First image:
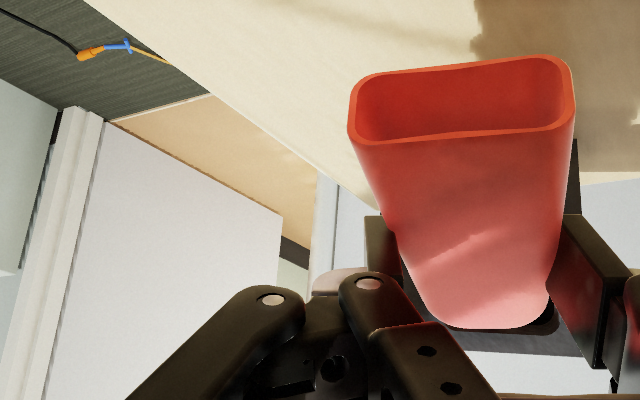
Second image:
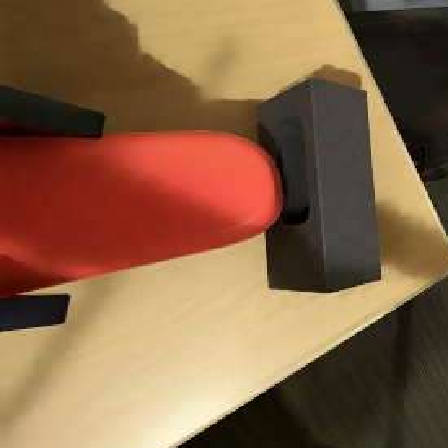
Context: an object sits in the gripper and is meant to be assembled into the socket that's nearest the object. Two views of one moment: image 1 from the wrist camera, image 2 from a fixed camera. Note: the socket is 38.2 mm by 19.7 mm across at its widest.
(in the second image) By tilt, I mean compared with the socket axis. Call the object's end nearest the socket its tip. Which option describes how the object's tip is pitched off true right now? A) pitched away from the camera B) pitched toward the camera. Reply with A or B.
B
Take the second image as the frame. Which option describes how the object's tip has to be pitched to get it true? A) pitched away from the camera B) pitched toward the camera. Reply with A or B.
A
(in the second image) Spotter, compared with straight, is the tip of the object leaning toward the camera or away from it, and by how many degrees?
Toward the camera, 32.2°
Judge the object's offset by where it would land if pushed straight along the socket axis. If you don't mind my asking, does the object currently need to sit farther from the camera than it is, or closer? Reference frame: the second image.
farther
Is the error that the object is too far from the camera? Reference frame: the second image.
No
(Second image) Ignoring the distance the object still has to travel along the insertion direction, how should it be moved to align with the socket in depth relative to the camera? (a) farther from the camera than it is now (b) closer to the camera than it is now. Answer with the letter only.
a
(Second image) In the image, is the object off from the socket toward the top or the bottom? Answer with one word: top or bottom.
bottom
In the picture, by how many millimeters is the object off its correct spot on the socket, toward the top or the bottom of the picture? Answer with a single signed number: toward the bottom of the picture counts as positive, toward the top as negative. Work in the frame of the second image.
+4.0 mm
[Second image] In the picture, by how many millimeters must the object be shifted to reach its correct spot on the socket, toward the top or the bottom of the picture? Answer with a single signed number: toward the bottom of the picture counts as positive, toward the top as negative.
-4.0 mm
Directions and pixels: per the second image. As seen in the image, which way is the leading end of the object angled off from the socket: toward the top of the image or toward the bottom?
top
